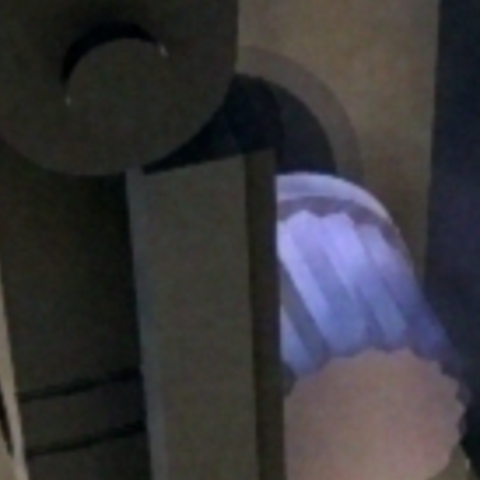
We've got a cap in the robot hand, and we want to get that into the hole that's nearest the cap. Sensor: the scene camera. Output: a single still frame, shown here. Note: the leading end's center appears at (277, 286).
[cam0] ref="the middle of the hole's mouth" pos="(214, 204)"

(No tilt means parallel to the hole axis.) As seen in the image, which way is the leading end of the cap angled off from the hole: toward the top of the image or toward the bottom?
top
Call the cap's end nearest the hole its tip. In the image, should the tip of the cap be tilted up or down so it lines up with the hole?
down
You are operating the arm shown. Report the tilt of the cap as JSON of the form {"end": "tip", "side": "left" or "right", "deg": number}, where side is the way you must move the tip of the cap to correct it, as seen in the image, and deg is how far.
{"end": "tip", "side": "left", "deg": 3}
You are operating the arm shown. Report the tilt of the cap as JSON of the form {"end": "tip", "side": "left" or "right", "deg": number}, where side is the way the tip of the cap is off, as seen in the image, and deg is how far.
{"end": "tip", "side": "right", "deg": 3}
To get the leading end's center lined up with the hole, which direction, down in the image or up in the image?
Up
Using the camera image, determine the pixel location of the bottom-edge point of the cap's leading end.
(270, 390)
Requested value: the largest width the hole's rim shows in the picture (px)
268 px
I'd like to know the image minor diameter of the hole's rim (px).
236 px
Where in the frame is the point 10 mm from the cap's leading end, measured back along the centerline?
(326, 377)
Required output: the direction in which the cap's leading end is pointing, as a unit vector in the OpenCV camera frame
[-0.33, -0.67, 0.67]
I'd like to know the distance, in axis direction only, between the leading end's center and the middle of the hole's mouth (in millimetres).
9.2 mm
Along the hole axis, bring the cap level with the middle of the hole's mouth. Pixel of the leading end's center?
(227, 238)
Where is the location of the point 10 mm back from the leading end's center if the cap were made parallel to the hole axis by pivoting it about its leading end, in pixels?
(337, 342)
